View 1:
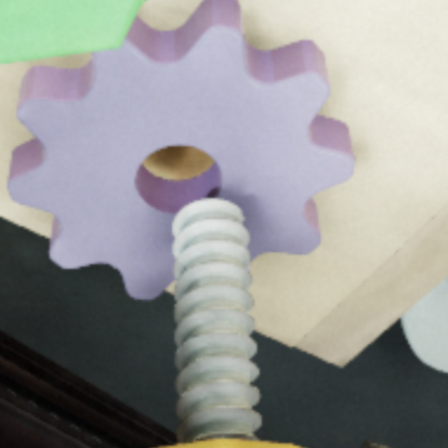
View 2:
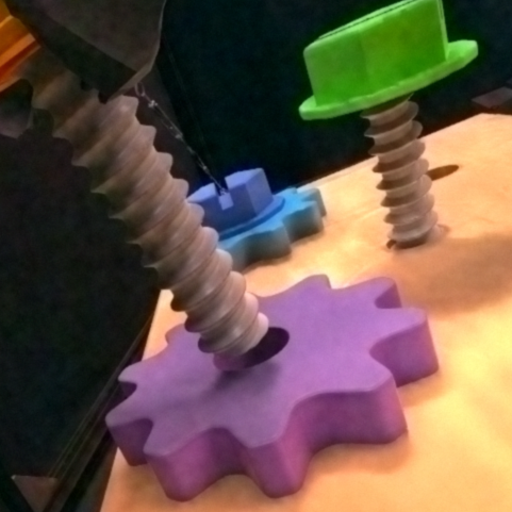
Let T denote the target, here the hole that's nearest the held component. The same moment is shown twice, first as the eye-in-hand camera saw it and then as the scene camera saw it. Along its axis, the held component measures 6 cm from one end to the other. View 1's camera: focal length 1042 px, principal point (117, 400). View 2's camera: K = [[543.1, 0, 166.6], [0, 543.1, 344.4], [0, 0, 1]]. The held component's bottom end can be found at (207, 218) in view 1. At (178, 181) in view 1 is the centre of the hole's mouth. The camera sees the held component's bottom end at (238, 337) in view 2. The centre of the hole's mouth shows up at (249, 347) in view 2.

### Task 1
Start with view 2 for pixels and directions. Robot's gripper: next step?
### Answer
Tilt the held component's rear end 9° right and 5° to the far side, pivoting on its leading end. Shift the held component 1.1 mm right and 5.6 mm to the far side. Then slide it straight in.
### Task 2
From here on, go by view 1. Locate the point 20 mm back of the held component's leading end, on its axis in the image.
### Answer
(212, 326)
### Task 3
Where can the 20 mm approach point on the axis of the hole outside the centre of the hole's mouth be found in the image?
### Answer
(179, 269)
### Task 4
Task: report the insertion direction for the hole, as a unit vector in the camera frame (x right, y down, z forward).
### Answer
[0.03, -0.77, 0.64]
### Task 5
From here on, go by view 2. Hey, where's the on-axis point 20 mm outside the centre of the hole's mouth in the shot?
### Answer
(205, 237)
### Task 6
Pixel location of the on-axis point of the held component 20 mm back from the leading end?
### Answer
(169, 230)
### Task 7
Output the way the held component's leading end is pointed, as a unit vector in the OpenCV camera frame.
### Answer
[0.53, 0.74, 0.42]
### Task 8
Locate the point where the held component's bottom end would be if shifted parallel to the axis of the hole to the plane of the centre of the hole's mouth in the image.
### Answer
(249, 363)
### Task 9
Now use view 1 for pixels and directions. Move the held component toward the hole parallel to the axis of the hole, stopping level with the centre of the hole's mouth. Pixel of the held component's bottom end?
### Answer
(207, 198)
